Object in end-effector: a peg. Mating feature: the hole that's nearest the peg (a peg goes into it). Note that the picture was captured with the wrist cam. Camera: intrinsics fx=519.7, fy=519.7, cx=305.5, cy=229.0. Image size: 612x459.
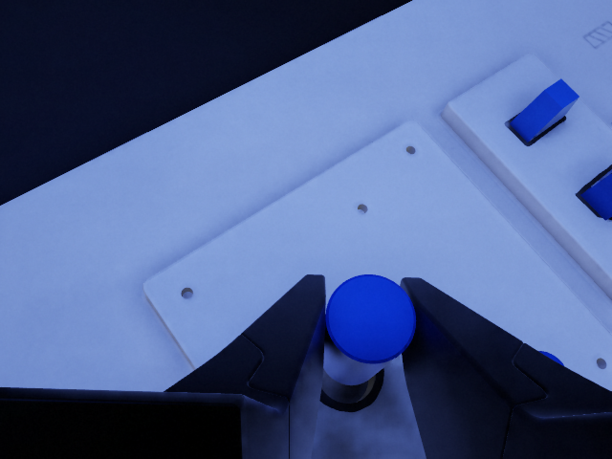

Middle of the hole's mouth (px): x=346, y=371
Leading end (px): x=350, y=354
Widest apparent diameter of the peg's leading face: 62 px
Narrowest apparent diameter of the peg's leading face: 59 px
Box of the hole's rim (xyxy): [316, 341, 375, 403]
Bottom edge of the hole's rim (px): x=347, y=403
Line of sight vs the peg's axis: 9 degrees
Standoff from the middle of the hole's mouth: 10.2 mm
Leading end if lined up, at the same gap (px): x=354, y=366
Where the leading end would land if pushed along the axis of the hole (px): x=342, y=360

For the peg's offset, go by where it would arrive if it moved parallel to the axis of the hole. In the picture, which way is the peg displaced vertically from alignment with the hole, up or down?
Up

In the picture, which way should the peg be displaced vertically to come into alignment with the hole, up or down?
Down

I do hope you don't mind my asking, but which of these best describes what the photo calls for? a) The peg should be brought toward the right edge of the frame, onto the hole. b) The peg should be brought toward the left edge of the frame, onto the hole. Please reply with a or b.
a

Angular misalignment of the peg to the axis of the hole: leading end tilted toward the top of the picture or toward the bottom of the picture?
Up

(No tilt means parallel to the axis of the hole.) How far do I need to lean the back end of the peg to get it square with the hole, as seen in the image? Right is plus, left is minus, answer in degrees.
9°
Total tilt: 9 degrees
